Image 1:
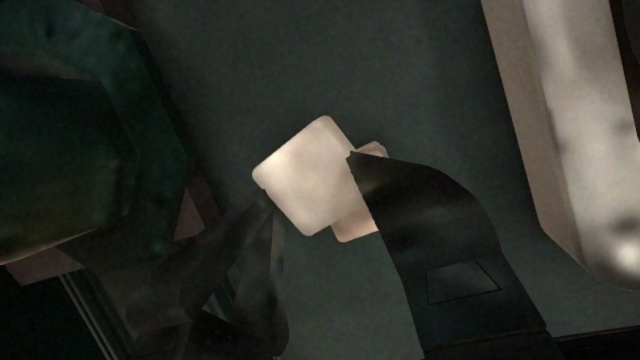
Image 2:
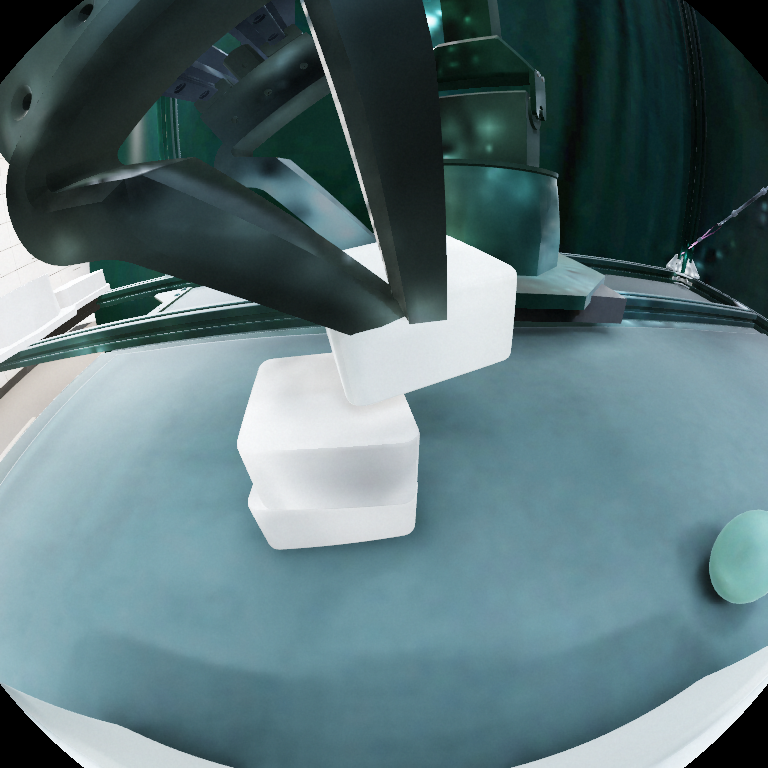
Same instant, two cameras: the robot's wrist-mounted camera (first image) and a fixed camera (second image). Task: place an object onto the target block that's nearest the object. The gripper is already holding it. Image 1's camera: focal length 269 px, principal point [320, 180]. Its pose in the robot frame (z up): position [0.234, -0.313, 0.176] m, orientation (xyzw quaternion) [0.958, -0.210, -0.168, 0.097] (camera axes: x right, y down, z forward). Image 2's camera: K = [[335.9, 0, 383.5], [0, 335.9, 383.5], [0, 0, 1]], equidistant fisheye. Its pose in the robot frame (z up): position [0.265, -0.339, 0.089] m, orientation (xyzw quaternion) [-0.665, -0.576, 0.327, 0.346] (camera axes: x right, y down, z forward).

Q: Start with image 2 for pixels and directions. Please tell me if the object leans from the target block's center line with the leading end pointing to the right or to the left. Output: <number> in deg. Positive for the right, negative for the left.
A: 5

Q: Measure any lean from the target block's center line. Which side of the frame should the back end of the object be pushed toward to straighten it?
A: Right

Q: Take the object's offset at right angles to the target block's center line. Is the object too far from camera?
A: Yes

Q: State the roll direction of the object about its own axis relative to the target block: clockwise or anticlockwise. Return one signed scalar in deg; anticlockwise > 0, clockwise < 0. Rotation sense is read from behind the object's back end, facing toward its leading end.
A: 10

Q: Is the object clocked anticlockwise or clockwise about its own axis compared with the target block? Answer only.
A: Anticlockwise

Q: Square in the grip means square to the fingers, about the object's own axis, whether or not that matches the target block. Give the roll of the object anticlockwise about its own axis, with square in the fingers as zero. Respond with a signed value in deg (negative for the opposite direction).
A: 16

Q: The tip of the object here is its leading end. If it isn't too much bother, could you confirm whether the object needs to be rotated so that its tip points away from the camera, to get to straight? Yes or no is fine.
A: No

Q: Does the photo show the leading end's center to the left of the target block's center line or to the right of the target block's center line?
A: Right
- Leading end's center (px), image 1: [320, 170]
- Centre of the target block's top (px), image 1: [357, 200]
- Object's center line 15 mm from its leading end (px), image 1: [315, 179]
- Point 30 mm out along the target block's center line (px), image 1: [346, 223]
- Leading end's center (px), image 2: [407, 339]
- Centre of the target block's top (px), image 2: [323, 389]
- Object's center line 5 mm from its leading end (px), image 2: [405, 322]
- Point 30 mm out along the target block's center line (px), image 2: [306, 268]
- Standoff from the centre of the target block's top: 7 mm
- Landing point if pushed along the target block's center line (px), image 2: [407, 363]
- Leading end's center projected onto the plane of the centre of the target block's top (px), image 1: [324, 167]

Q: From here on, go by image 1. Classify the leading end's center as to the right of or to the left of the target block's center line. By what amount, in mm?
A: 18 mm left

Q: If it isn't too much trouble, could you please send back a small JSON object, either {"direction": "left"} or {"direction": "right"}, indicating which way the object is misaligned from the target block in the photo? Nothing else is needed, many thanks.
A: {"direction": "left"}
